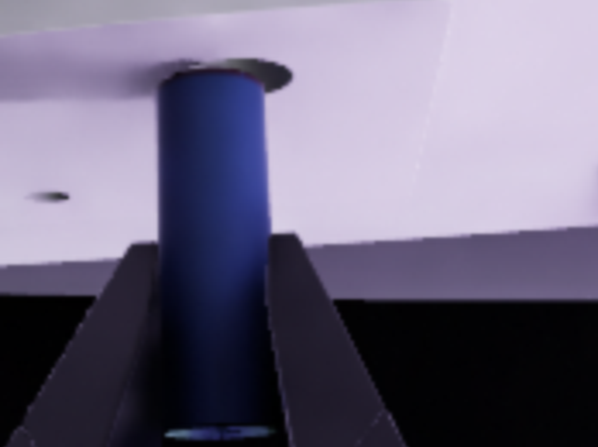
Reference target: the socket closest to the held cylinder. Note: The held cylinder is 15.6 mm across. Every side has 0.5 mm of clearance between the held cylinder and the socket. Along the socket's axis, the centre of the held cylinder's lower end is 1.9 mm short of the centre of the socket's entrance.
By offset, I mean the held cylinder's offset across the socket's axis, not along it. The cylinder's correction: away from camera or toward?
Away from the camera.
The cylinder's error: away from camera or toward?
Toward the camera.
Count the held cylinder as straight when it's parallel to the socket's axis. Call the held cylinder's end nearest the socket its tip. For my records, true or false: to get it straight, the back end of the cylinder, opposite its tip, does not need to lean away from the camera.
False
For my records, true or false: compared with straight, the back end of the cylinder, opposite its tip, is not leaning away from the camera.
True
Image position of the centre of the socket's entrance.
(235, 80)
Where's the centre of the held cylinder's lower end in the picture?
(209, 88)
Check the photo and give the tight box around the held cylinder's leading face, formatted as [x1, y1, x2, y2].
[155, 65, 263, 108]
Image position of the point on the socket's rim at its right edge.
(292, 77)
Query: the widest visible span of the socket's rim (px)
114 px
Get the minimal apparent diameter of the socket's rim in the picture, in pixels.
40 px
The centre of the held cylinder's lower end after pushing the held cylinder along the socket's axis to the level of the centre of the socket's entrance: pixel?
(209, 75)
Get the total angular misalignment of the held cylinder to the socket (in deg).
4°
